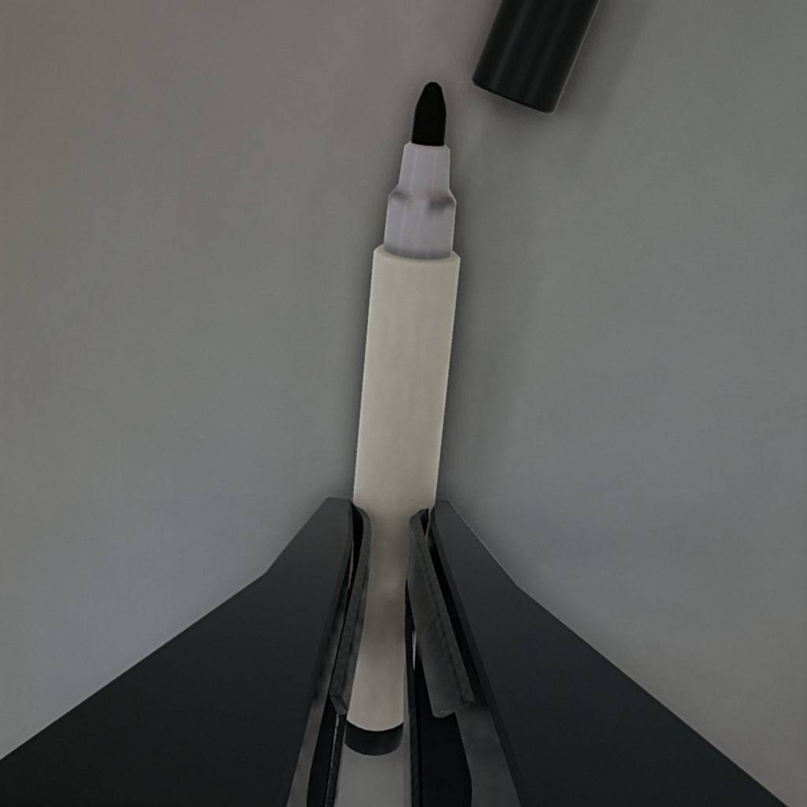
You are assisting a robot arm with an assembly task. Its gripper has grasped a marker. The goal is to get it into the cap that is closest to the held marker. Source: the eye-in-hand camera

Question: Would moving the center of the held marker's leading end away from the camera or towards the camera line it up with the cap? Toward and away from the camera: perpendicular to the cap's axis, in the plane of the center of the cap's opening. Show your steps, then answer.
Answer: Leading end at (433, 82), cap at (511, 98)
Gap along the axis ≈ 1.3 mm
Pushed straight in, it lands at (437, 70)
Its miss has a component of 1.1 px towards the camera
Scale that way ≈ 0.35 px/mm
Offset = 1.1 / 0.35 = 3.1 mm
Final answer: away

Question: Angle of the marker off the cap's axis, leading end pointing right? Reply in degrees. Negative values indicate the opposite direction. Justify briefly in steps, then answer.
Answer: Leading end at (433, 82)
50 mm back along its center line: (397, 467)
If it were straight, that would be at (302, 448)
The difference has a component of 95.3 px right
At about 7.38 px/mm, that's 95.3 / 7.38 = 12.9 mm
Its rear end leans asin(12.9 / 50) = 15° that way, so its leading end points left
Final answer: -15
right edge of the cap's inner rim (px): (546, 112)
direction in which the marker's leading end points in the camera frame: [0.09, -0.92, -0.38]
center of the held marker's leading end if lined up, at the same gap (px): (507, 109)
